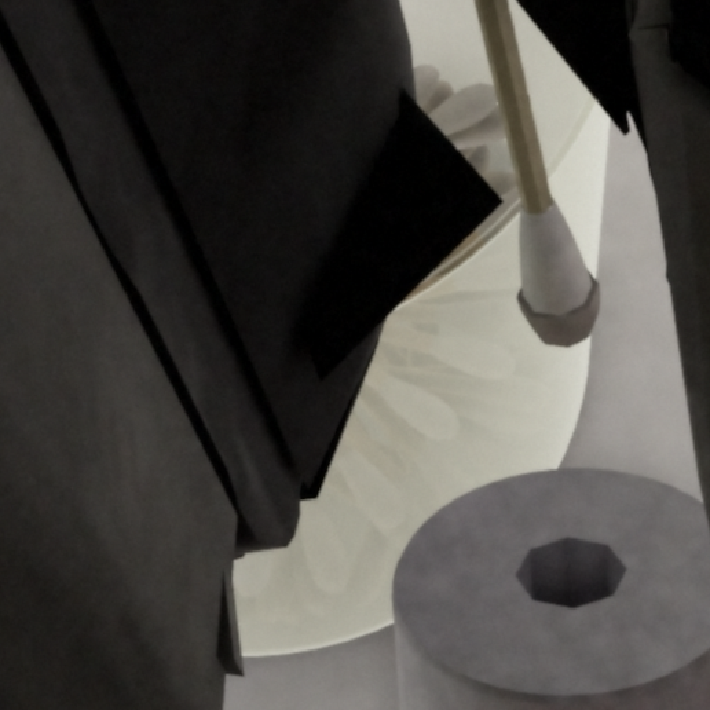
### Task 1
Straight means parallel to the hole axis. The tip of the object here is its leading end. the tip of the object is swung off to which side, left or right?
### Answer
right

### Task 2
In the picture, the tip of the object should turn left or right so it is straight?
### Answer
left

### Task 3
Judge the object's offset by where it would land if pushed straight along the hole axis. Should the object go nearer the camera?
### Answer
No

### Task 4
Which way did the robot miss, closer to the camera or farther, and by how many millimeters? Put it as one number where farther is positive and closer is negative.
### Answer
-4.2 mm

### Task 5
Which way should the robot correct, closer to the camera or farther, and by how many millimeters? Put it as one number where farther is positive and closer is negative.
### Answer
+4.2 mm

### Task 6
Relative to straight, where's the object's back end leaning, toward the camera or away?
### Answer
It's leaning toward the camera.

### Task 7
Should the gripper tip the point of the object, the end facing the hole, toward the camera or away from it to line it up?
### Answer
Toward the camera

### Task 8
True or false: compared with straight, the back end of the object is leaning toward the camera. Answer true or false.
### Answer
true
